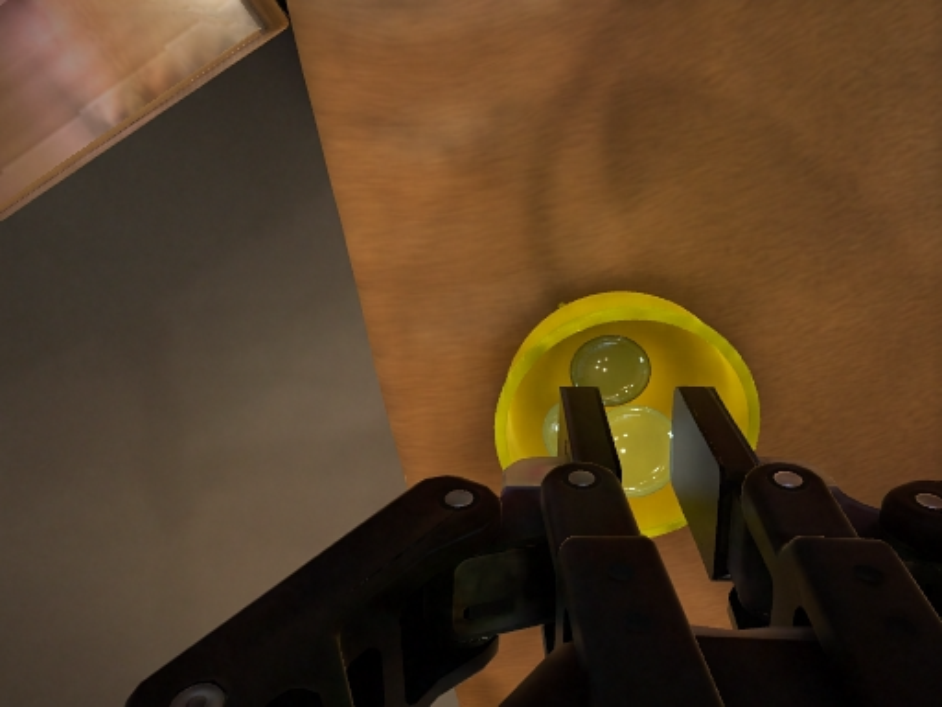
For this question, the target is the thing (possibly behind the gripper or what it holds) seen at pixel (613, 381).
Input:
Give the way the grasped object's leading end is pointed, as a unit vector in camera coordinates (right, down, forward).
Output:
[0.01, -0.31, 0.95]

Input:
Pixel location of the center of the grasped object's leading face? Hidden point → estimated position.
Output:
x=629, y=446

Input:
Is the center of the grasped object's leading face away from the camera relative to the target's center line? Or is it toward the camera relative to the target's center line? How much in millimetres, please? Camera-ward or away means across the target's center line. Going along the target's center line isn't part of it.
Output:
2.0 mm toward

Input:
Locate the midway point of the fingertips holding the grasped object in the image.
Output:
x=633, y=430

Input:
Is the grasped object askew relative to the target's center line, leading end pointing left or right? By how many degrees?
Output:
2° left

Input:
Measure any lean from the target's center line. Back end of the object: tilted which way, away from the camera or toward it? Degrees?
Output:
Toward the camera, 5°

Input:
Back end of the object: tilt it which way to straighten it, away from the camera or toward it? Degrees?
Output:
Away from the camera, 5°

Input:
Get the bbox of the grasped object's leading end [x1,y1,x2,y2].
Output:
[582, 403, 677, 488]

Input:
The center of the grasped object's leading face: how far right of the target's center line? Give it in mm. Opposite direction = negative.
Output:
-0.6

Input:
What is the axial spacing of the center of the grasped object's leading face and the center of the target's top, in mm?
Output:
35.3

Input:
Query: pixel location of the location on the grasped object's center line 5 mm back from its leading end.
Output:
x=633, y=457

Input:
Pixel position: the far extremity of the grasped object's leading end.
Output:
x=642, y=487

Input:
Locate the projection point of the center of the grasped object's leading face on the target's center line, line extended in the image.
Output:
x=635, y=453
